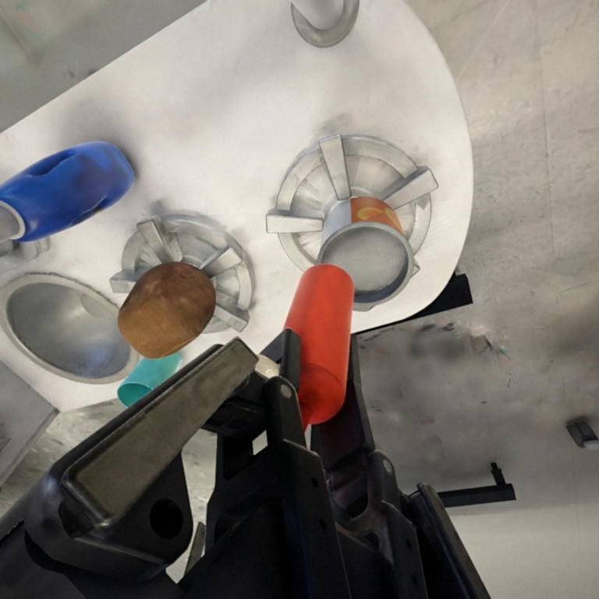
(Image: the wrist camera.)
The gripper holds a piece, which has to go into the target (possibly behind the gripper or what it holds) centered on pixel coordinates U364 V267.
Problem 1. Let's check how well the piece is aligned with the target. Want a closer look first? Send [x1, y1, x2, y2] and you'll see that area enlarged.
[180, 130, 520, 470]
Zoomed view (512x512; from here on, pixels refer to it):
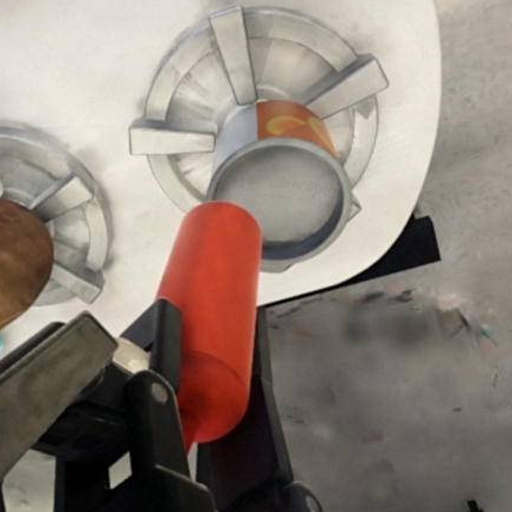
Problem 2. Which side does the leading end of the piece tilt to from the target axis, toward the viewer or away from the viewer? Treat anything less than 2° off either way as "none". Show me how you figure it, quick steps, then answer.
Leading end at (220, 236)
50 mm back along its center line: (203, 316)
If it were straight, that would be at (216, 315)
The difference has a component of 1.1 px away from the viewer
At about 2.32 px/mm, that's 1.1 / 2.32 = 0.5 mm
Its rear end leans asin(0.5 / 50) = 1° that way, so its leading end points toward the viewer
Answer: none
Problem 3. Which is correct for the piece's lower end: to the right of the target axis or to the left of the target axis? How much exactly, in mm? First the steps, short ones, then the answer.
Leading end at (220, 236), target at (277, 206)
Gap along the axis ≈ 31.1 mm
Pushed straight in, it lands at (222, 200)
Its miss has a component of 55.2 px to the left
Scale that way ≈ 2.2 px/mm
Offset = 55.2 / 2.2 = 25.1 mm
Answer: Left, 25.1 mm
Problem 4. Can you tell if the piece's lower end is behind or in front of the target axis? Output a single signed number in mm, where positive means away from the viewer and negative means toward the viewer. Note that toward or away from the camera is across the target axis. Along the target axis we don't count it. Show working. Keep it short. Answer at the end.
Leading end at (220, 236), target at (277, 206)
Gap along the axis ≈ 31.1 mm
Pushed straight in, it lands at (222, 200)
Its miss has a component of 9.1 px toward the viewer
Scale that way ≈ 1.93 px/mm
Offset = 9.1 / 1.93 = 4.7 mm
Answer: -4.7
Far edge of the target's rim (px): (278, 259)
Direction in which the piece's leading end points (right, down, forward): [0.18, -0.56, 0.81]
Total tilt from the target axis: 5°
